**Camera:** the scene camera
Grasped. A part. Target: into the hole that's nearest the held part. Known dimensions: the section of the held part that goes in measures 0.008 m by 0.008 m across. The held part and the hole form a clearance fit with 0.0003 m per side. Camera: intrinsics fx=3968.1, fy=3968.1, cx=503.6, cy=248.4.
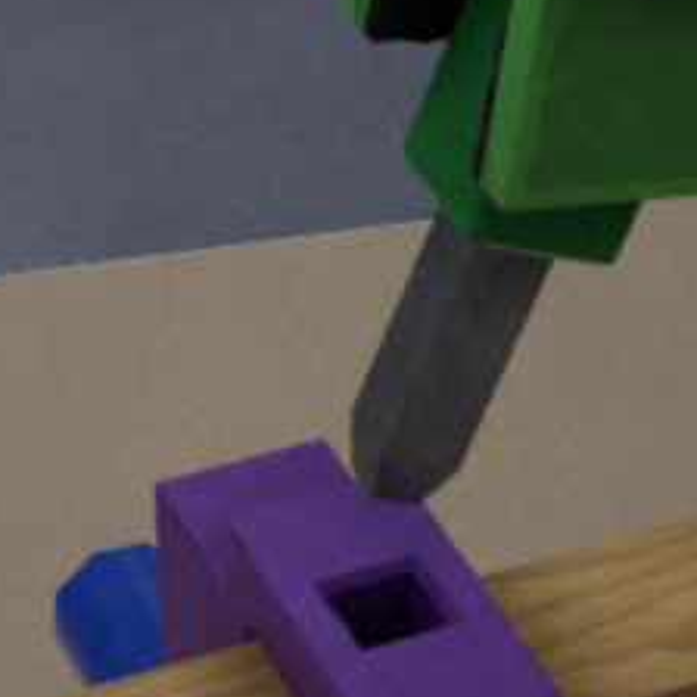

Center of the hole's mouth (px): (388, 602)
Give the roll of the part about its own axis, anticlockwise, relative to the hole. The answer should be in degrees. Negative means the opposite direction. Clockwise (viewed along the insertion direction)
-3
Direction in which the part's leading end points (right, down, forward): [-0.38, 0.85, 0.37]
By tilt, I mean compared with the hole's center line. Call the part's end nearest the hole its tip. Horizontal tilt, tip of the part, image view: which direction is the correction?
Right
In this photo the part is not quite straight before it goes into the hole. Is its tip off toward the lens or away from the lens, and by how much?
Toward the lens, 10°
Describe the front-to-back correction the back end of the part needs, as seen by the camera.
Leaning toward the camera
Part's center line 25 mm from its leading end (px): (491, 246)
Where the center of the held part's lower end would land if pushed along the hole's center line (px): (385, 603)
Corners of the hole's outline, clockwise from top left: (319, 585), (414, 558), (457, 619), (361, 647)
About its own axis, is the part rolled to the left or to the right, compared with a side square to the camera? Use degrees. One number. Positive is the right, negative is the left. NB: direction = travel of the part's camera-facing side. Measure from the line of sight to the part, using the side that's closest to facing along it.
33
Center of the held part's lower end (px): (384, 488)
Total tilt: 24°
